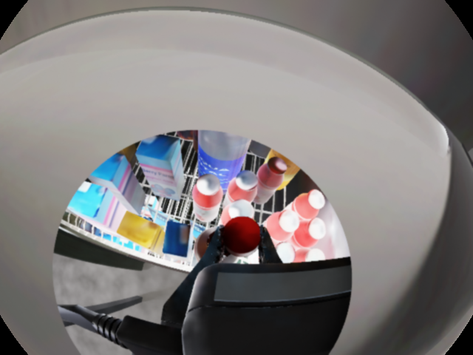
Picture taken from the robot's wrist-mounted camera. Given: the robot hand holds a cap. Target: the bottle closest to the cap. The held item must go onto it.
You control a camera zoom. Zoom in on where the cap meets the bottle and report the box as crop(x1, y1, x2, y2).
crop(180, 180, 280, 280)
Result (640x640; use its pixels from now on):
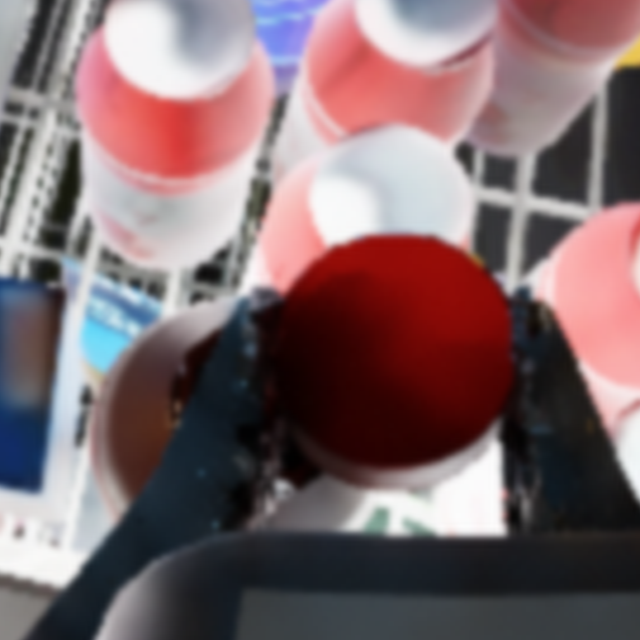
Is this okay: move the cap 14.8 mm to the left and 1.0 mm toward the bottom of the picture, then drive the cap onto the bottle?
Not yet. Swing the cap's top 10.7 degrees to the right, pivoting on its bottom. Then make that move, and push it straight on.
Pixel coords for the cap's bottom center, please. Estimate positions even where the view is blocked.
(393, 373)
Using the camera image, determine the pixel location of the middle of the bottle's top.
(265, 394)
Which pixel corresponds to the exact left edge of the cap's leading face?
(270, 373)
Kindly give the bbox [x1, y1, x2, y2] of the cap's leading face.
[272, 258, 516, 492]
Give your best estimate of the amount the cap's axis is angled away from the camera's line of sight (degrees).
11.4
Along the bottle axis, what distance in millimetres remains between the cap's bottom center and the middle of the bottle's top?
Unclear when looking along the axis: probably 0 to 16 mm. A side view would settle it.
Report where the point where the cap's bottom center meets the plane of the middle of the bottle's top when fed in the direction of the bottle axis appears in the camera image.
(374, 392)
